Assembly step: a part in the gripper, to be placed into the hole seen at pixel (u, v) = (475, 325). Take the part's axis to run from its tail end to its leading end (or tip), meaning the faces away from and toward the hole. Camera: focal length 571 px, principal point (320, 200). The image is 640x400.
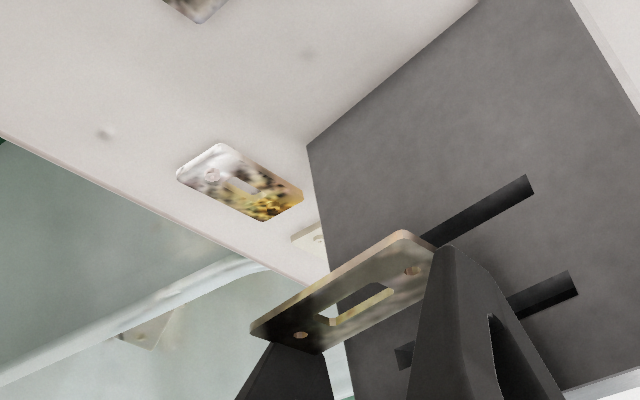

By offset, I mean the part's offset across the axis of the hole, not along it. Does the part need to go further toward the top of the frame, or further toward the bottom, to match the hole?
Further toward the top
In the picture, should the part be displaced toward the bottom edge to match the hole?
No
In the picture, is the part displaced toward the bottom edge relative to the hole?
Yes
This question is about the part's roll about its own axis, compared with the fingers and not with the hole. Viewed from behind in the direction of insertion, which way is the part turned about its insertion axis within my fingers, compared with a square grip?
Anticlockwise
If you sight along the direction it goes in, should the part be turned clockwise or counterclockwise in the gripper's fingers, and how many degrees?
Clockwise, 2 degrees
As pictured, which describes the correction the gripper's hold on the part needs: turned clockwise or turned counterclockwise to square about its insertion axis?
It needs to be turned clockwise.
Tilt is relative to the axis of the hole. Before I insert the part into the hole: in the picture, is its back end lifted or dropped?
Lifted
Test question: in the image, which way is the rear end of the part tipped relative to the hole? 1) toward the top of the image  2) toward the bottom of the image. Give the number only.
1
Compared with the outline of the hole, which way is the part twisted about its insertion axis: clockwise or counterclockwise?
It's twisted counterclockwise.
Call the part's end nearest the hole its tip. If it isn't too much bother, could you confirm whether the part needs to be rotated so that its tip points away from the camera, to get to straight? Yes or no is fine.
Yes
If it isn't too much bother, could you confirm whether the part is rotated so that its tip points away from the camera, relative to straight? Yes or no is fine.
No
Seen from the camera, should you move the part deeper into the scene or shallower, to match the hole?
Shallower
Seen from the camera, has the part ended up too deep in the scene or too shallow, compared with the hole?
Too deep
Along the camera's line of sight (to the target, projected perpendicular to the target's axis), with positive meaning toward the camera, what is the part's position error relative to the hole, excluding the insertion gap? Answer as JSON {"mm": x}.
{"mm": -9}
